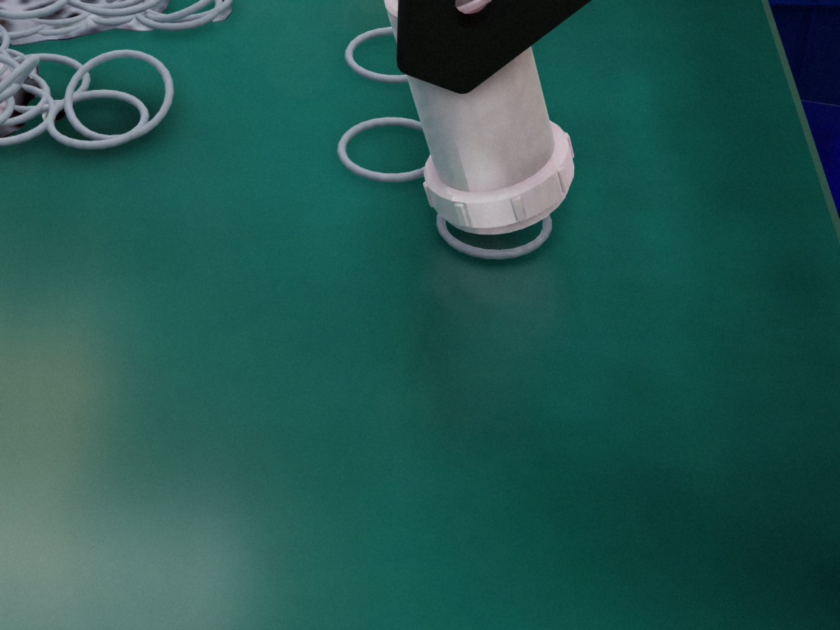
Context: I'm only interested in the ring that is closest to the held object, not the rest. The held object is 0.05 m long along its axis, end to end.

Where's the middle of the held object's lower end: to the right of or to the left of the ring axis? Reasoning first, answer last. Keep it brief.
Leading end at (506, 196), ring at (494, 218)
Gap along the axis ≈ 8.1 mm
Pushed straight on, it lands at (504, 228)
Its miss has a component of 10.8 px to the right
Scale that way ≈ 4.8 px/mm
Offset = 10.8 / 4.8 = 2.3 mm
Answer: Right

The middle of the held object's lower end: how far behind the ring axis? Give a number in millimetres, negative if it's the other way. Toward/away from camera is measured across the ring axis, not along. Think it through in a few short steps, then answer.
Leading end at (506, 196), ring at (494, 218)
Gap along the axis ≈ 8.1 mm
Pushed straight on, it lands at (504, 228)
Its miss has a component of 9.0 px toward the viewer
Scale that way ≈ 2.85 px/mm
Offset = 9.0 / 2.85 = 3.2 mm
Answer: -3.2

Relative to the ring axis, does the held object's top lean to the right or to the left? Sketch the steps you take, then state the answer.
Leading end at (506, 196)
20 mm back along its center line: (484, 116)
If it were straight, that would be at (510, 113)
The difference has a component of 26.5 px to the left
At about 5.07 px/mm, that's 26.5 / 5.07 = 5.2 mm
Its top leans asin(5.2 / 20) = 15° that way, so its leading end points to the right
Answer: Left

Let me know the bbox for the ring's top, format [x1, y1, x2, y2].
[436, 185, 552, 253]

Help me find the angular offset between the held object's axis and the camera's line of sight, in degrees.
55

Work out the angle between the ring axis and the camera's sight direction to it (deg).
54

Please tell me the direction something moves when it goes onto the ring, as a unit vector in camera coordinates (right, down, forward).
[-0.01, 0.77, 0.63]

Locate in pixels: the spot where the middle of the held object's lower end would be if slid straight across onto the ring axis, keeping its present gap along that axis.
(495, 186)
